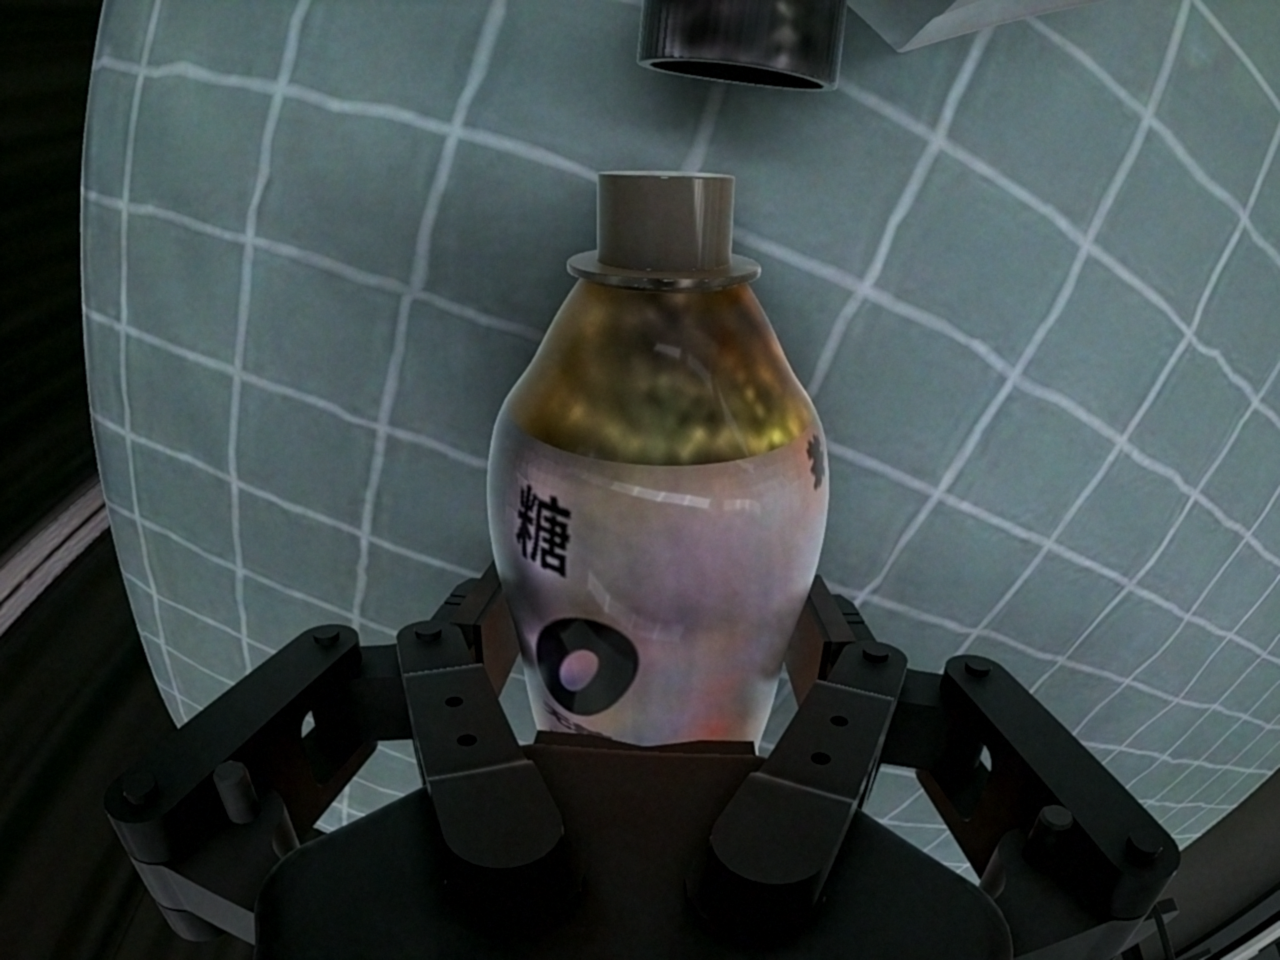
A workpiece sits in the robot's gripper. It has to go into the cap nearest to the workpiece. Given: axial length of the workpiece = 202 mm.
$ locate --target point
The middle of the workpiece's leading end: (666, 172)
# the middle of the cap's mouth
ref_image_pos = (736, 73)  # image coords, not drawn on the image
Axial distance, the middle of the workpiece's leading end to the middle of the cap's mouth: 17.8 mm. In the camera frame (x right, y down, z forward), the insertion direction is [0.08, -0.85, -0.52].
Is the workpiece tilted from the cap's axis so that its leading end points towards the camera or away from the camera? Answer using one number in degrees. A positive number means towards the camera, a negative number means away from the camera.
-1
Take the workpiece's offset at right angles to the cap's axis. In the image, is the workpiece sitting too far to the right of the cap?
No
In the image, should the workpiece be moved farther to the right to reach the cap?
Yes
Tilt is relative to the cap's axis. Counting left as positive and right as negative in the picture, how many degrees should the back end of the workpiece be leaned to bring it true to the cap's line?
4°
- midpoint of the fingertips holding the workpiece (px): (655, 607)
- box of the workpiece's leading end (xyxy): [597, 170, 734, 176]
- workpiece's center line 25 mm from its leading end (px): (663, 319)
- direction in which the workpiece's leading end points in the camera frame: [0.01, -0.87, -0.50]
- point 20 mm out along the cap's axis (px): (723, 191)
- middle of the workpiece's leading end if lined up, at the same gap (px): (724, 178)
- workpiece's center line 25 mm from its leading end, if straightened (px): (652, 317)
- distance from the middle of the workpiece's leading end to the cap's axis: 9.6 mm
